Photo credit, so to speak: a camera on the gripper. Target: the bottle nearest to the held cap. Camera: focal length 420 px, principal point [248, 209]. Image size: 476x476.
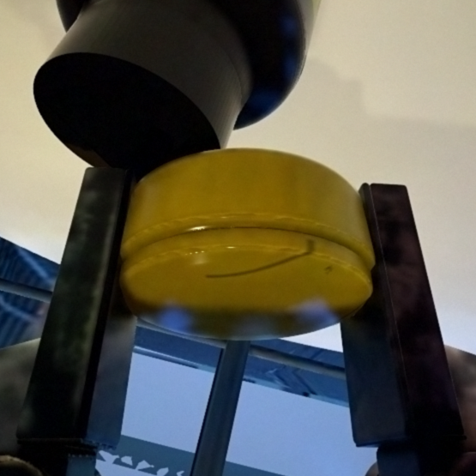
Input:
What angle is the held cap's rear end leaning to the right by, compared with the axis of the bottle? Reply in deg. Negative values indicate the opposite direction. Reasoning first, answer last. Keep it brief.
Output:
Leading end at [245, 223]
10 mm back along its center line: [244, 276]
If it were straight, that would be at [230, 275]
The difference has a component of 13.5 px to the right
At about 6.11 px/mm, that's 13.5 / 6.11 = 2.2 mm
Its rear end leans asin(2.2 / 10) = 13° that way, so its leading end points to the left
So: 13
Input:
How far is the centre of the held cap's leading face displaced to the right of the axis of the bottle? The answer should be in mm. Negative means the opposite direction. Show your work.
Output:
Leading end at [245, 223], bottle at [129, 135]
Gap along the axis ≈ 5.8 mm
Pushed straight on, it lands at [252, 196]
Its miss has a component of 136.6 px to the right
Scale that way ≈ 5.86 px/mm
Offset = 136.6 / 5.86 = 23.3 mm
So: 23.3
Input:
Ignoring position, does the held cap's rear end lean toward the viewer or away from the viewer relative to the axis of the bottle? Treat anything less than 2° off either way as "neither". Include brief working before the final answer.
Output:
Leading end at [245, 223]
10 mm back along its center line: [244, 276]
If it were straight, that would be at [230, 275]
The difference has a component of 2.0 px toward the viewer
At about 2.61 px/mm, that's 2.0 / 2.61 = 0.8 mm
Its rear end leans asin(0.8 / 10) = 5° that way, so its leading end points away from the viewer
So: Toward
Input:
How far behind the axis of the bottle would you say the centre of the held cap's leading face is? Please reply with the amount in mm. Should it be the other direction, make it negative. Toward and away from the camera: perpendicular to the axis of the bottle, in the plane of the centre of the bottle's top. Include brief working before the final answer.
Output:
Leading end at [245, 223], bottle at [129, 135]
Gap along the axis ≈ 5.8 mm
Pushed straight on, it lands at [252, 196]
Its miss has a component of 11.5 px away from the viewer
Scale that way ≈ 3.25 px/mm
Offset = 11.5 / 3.25 = 3.5 mm
So: 3.5
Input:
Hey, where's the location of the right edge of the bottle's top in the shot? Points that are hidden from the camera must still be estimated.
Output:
[219, 170]
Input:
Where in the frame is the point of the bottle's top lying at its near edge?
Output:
[138, 64]
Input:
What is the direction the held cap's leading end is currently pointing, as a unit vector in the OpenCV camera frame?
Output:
[0.00, -0.85, 0.53]
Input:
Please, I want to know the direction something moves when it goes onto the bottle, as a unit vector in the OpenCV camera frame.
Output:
[0.23, -0.83, 0.52]
